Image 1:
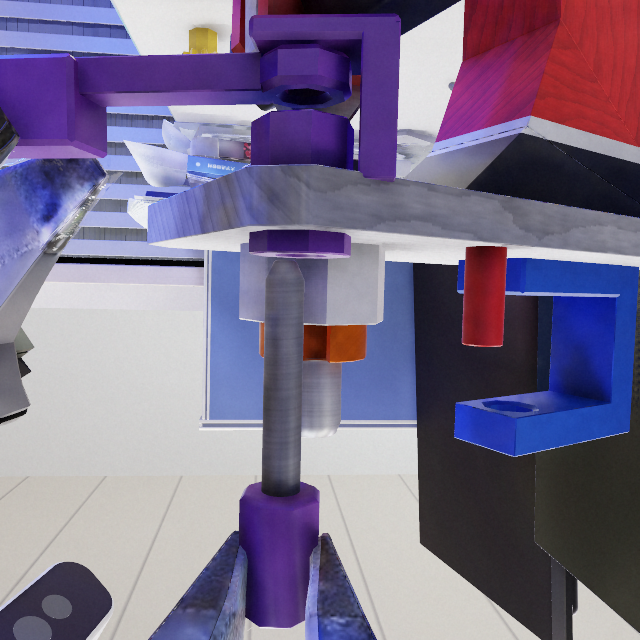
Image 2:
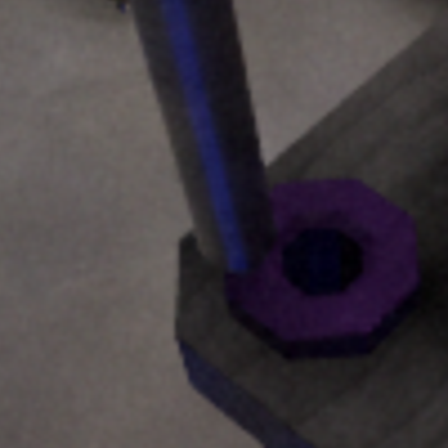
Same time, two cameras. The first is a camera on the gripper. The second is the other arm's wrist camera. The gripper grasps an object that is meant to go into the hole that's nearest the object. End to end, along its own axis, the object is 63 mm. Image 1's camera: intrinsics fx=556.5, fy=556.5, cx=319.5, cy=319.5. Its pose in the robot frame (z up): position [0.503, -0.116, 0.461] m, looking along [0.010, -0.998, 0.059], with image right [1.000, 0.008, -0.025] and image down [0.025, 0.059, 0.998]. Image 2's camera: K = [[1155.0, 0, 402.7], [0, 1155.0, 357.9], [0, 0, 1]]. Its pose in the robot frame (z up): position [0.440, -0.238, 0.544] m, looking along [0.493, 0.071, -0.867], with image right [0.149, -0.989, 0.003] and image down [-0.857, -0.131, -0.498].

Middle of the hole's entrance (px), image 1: (300, 255)
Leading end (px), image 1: (285, 260)
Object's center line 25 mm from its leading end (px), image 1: (282, 400)
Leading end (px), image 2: (242, 258)
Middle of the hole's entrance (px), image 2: (321, 254)
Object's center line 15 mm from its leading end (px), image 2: (217, 151)
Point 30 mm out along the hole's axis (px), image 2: (297, 10)
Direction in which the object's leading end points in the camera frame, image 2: [0.02, 0.50, 0.86]
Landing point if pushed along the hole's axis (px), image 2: (244, 266)
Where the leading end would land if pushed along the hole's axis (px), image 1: (285, 253)
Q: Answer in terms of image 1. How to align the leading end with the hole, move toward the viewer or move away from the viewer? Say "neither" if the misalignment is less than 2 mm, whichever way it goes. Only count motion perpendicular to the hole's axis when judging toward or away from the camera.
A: Away
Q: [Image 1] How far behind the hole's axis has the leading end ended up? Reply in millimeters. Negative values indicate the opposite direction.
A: -7
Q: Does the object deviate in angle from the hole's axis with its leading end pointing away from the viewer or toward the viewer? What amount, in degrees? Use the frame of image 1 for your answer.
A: 1° away
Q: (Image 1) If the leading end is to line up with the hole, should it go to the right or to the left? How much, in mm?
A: 3 mm right
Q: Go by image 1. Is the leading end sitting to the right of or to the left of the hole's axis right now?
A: Left
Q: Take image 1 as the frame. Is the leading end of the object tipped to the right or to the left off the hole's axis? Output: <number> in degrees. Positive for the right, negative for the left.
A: 0
